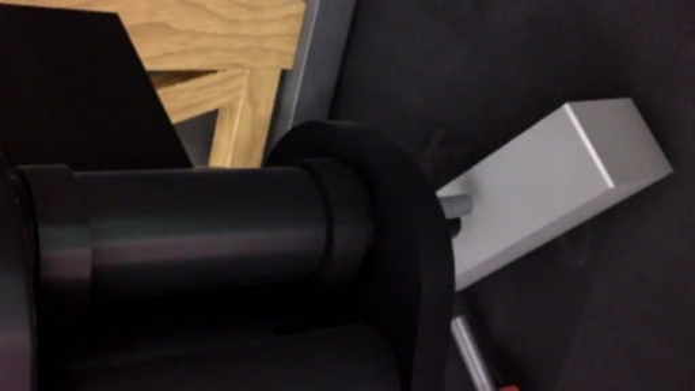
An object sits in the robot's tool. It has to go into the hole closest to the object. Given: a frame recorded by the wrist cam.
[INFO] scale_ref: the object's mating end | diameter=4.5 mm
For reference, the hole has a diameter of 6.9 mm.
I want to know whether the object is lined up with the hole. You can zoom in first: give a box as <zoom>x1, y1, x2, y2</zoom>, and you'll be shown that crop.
<zoom>420, 150, 560, 290</zoom>
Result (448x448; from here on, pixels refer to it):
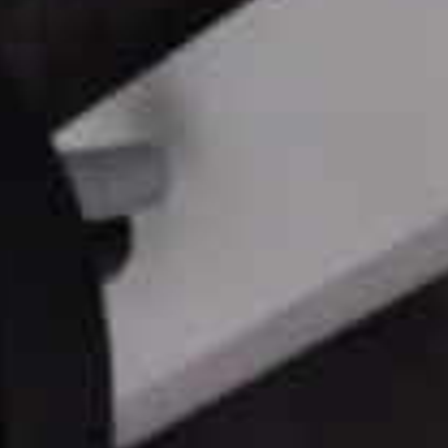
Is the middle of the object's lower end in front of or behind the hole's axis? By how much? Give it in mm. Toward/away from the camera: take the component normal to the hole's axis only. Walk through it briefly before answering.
Leading end at (154, 174), hole at (89, 233)
Gap along the axis ≈ 2.0 mm
Pushed straight in, it lands at (171, 170)
Its miss has a component of 94.6 px toward the viewer
Scale that way ≈ 12.47 px/mm
Offset = 94.6 / 12.47 = 7.6 mm
Answer: 7.6 mm in front
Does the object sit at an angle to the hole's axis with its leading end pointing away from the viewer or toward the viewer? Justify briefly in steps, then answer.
If it were straight, the object would be seen about 35° from end-on
It's seen about 42° from end-on
Its rear end leans 42 - 35 = 7° away from the viewer, so its leading end points toward the viewer
Answer: toward
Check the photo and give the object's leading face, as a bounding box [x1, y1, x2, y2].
[128, 139, 181, 208]
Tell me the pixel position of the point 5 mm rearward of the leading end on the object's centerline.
(101, 182)
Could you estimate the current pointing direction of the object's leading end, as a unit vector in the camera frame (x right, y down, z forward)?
[0.76, -0.09, 0.64]
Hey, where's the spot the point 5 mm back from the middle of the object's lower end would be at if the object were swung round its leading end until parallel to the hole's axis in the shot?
(110, 184)
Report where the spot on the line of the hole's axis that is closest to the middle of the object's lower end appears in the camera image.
(72, 237)
